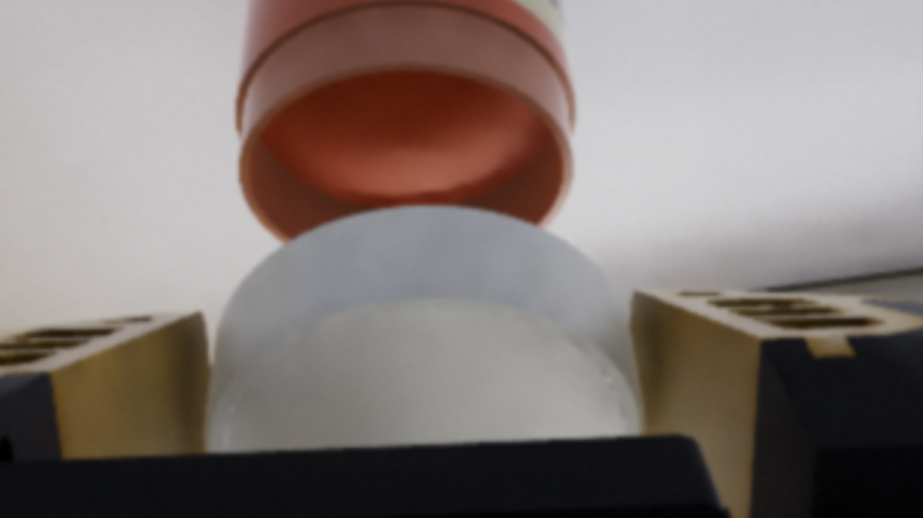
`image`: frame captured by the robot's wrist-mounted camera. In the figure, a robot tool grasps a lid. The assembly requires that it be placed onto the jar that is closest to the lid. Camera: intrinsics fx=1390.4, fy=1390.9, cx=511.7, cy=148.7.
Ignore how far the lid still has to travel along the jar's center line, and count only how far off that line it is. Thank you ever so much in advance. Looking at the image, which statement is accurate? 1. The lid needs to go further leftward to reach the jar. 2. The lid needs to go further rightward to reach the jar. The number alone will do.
1
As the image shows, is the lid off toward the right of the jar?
Yes
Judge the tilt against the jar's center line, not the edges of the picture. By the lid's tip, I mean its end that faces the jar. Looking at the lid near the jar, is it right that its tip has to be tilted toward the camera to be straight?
Yes
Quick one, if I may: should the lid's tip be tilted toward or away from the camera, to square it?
Toward
